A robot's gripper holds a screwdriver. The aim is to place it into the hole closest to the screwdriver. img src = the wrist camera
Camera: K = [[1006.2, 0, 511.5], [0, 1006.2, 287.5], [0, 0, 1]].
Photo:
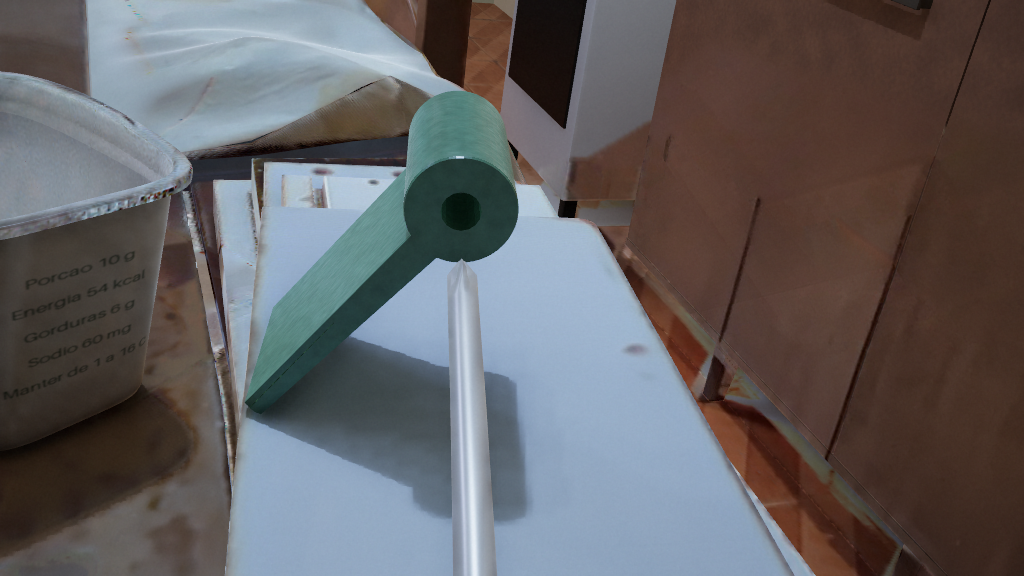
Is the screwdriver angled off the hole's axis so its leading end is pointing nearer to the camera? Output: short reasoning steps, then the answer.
Leading end at (461, 260)
50 mm back along its center line: (469, 473)
If it were straight, that would be at (469, 443)
The difference has a component of 31.1 px further from the camera
At about 6.53 px/mm, that's 31.1 / 6.53 = 4.8 mm
Its rear end leans asin(4.8 / 50) = 6° that way, so its leading end points nearer to the camera
=> Yes
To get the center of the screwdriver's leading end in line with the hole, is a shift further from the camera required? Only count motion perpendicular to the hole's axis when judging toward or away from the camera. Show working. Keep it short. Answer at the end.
Leading end at (461, 260), hole at (461, 211)
Gap along the axis ≈ 23.9 mm
Pushed straight in, it lands at (459, 203)
Its miss has a component of 8.4 px nearer to the camera
Scale that way ≈ 4.92 px/mm
Offset = 8.4 / 4.92 = 1.7 mm
=> Yes
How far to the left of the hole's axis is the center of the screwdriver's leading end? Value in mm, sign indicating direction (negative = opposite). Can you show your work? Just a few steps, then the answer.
Leading end at (461, 260), hole at (461, 211)
Gap along the axis ≈ 23.9 mm
Pushed straight in, it lands at (459, 203)
Its miss has a component of 1.7 px to the left
Scale that way ≈ 5.36 px/mm
Offset = 1.7 / 5.36 = 0.3 mm
=> 0.3
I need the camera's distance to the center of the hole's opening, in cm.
18.9 cm
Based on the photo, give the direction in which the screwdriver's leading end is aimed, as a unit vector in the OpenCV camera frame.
[-0.06, -0.55, 0.83]
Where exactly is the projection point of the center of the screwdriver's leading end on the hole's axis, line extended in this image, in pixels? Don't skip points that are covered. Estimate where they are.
(463, 269)
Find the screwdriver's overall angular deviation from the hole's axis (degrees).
5
